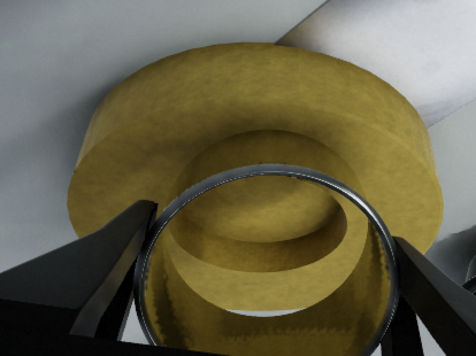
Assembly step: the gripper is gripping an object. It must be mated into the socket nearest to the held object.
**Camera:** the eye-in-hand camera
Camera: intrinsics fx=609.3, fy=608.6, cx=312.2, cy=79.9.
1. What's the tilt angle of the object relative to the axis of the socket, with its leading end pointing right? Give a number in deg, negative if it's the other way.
-2
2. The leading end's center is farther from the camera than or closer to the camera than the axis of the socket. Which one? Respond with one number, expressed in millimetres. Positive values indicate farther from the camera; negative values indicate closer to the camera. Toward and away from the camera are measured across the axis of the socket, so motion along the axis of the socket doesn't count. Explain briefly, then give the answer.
Leading end at (267, 227), socket at (258, 227)
Gap along the axis ≈ 19.3 mm
Pushed straight in, it lands at (269, 178)
Its miss has a component of 49.7 px closer to the camera
Scale that way ≈ 1.63 px/mm
Offset = 49.7 / 1.63 = 30.5 mm
Final answer: -30.5
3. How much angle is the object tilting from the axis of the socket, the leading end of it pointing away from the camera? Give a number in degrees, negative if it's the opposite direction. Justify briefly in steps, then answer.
If it were straight, the object would be seen about 57° from end-on
It's seen about 27° from end-on
Its rear end leans 57 - 27 = 30° closer to the camera, so its leading end points farther from the camera
Final answer: 30
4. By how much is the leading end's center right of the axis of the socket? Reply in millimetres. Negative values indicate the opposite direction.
3.1
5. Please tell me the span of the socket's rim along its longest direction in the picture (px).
179
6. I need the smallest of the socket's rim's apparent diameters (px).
99
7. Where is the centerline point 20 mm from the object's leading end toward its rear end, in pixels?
(268, 260)
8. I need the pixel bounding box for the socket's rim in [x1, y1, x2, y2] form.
[168, 173, 347, 272]
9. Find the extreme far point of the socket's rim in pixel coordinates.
(257, 272)
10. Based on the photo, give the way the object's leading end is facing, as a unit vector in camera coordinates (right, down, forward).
[-0.09, -0.24, 0.97]
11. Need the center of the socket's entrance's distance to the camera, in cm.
23.6 cm
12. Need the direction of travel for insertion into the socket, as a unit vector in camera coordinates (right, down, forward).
[-0.02, -0.69, 0.72]
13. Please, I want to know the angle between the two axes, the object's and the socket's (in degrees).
30
